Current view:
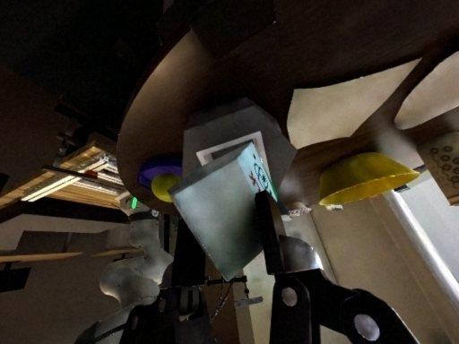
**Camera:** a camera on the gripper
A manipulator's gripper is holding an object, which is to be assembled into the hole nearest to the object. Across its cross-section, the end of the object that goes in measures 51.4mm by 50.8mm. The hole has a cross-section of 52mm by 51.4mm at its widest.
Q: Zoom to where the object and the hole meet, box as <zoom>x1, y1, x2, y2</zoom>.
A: <zoom>140, 94, 390, 344</zoom>
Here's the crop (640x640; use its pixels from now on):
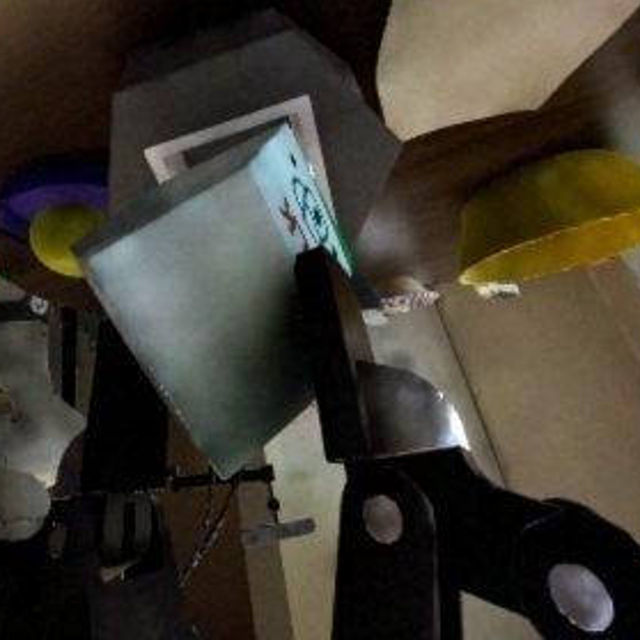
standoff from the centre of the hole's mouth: 17.4 mm
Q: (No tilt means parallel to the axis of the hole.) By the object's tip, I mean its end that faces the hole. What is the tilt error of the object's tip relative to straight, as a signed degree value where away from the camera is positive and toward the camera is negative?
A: +17°
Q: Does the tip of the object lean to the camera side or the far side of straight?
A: It leans to the far side, by 17°.
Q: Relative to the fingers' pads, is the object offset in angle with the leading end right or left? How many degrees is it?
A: right, 1°
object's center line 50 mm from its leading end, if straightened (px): (280, 338)
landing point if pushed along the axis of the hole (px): (248, 191)
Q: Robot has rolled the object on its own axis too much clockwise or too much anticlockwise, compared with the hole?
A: anticlockwise
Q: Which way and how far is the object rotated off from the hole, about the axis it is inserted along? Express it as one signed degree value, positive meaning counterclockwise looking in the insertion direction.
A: +12°
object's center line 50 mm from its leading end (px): (208, 297)
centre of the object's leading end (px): (254, 218)
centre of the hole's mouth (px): (248, 193)
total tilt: 24°
